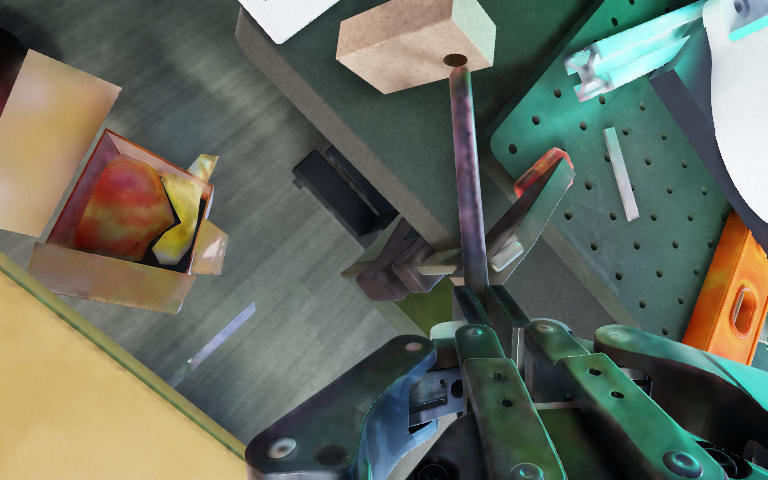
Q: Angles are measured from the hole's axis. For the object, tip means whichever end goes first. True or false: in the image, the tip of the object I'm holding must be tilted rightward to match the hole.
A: True
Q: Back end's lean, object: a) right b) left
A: a
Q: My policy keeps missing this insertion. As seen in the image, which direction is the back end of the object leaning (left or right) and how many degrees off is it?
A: Right, 9 degrees
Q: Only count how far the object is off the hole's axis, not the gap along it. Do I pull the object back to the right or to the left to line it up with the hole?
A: left
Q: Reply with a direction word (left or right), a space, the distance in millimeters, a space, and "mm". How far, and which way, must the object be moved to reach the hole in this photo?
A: left 2.3 mm
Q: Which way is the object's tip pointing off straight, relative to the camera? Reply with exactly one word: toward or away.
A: away
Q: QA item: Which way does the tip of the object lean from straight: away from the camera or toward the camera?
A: The tip leans 4° away from the camera.
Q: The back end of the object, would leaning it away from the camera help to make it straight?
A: Yes
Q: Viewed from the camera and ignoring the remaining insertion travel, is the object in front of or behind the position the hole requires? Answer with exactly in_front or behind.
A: behind
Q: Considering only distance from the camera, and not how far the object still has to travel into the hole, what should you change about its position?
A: Move it closer to the camera
